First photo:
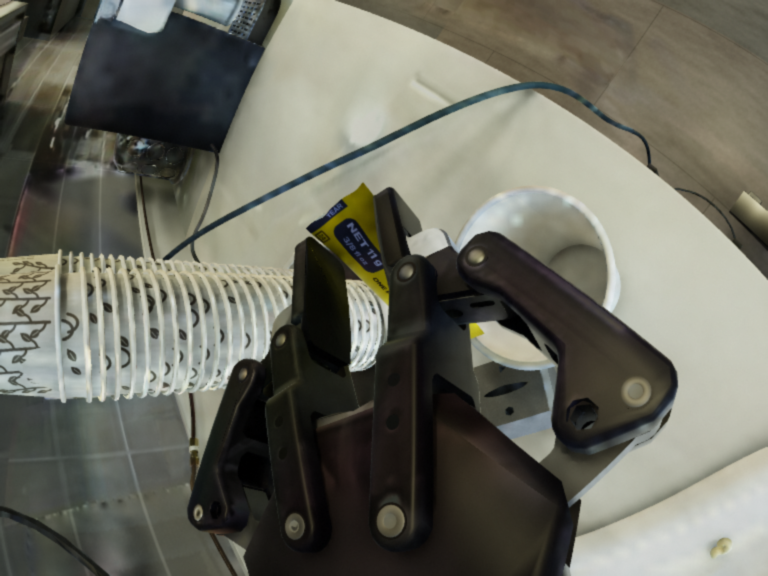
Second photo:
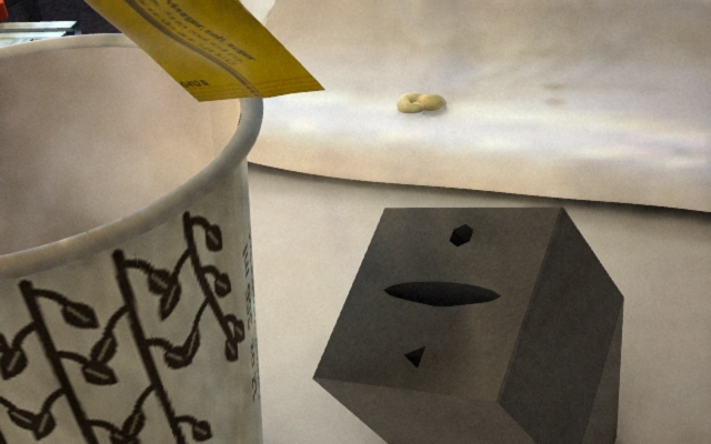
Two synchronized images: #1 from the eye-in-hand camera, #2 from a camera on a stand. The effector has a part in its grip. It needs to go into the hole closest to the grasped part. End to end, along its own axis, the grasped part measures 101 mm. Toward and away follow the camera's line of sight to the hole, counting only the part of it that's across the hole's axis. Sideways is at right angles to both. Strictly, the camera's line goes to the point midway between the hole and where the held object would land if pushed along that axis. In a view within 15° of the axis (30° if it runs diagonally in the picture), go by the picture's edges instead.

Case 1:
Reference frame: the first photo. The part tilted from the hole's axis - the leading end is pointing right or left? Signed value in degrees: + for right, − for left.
0.7
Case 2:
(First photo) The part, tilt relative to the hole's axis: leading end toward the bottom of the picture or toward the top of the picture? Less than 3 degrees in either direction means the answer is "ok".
down
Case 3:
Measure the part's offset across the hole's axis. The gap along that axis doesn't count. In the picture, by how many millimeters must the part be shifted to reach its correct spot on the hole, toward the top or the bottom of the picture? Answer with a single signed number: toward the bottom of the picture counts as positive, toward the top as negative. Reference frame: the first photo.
+2.5 mm
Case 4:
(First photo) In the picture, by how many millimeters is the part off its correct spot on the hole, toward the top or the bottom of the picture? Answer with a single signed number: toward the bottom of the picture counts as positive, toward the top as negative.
-2.5 mm
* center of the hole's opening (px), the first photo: x=505, y=389
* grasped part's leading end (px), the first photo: x=458, y=343
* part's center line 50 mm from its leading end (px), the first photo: x=407, y=285
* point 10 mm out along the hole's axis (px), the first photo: x=500, y=384
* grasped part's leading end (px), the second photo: x=259, y=97
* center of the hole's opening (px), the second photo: x=439, y=294
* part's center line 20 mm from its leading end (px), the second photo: x=181, y=22
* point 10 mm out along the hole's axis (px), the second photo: x=416, y=268
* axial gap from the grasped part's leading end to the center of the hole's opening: 67.9 mm
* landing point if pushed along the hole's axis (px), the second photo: x=445, y=305
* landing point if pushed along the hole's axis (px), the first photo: x=501, y=386
